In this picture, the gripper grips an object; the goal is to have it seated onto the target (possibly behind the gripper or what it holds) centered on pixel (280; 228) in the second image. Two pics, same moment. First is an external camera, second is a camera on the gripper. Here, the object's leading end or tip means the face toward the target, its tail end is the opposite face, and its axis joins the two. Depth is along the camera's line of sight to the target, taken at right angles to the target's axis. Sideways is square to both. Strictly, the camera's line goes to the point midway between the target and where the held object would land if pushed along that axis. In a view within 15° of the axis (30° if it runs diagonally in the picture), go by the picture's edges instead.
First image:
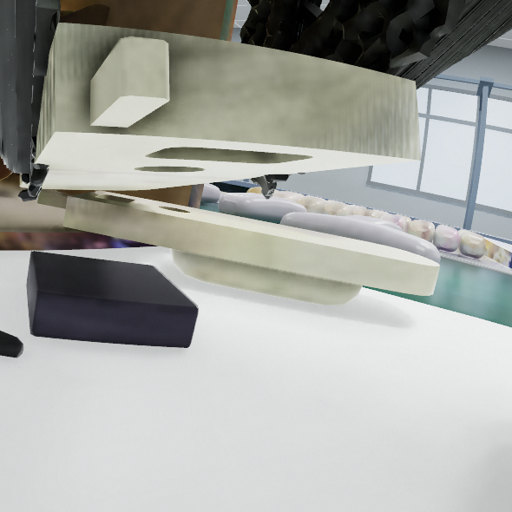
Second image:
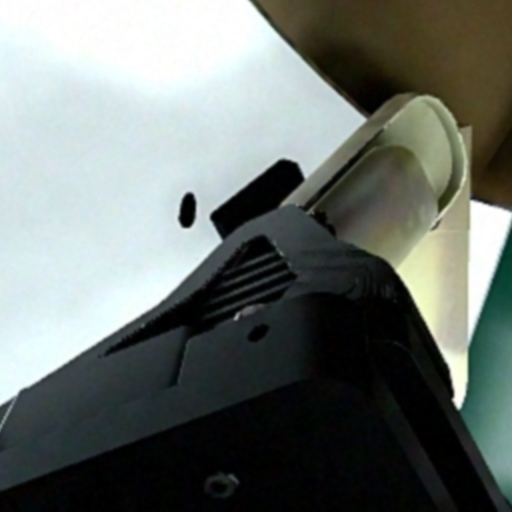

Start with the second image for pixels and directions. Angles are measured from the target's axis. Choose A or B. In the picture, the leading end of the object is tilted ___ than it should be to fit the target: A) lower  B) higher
A
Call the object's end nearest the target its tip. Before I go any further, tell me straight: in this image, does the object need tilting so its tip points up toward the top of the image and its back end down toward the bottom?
Yes
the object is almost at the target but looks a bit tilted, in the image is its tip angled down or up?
its tip is angled down.
